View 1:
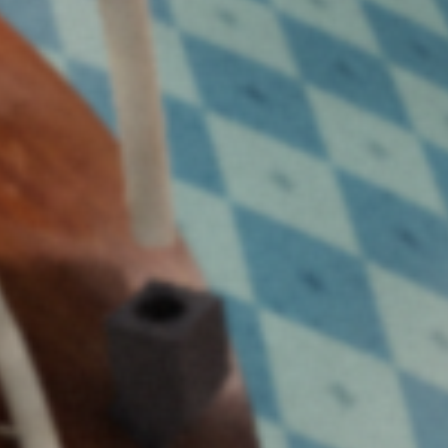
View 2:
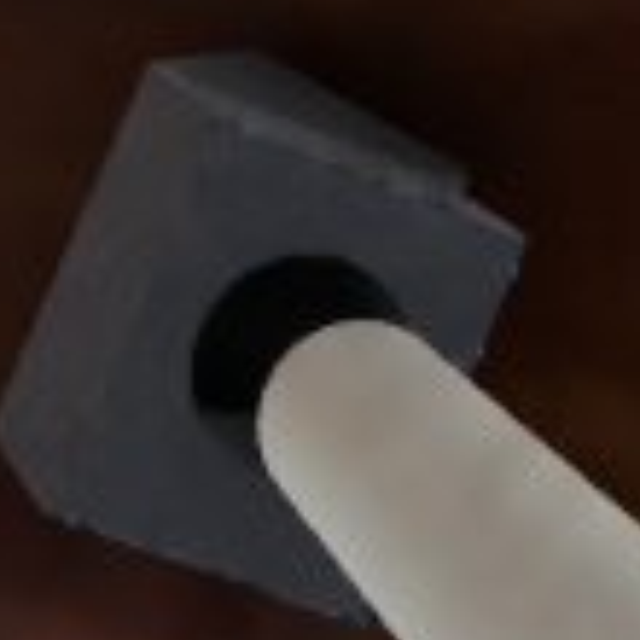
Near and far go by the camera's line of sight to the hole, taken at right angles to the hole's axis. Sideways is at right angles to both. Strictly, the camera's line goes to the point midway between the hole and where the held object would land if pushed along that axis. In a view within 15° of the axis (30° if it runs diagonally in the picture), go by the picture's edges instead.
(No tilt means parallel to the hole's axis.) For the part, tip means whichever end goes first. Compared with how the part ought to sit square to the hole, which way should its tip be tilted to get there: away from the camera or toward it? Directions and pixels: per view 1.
Toward it
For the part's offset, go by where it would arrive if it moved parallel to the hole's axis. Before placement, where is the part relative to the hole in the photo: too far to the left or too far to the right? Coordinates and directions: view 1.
It's too far to the right.
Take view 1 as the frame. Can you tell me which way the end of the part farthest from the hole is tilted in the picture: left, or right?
Right
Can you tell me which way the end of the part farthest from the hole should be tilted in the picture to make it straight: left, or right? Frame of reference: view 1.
Left
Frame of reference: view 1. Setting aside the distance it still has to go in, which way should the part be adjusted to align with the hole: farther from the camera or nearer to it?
Farther
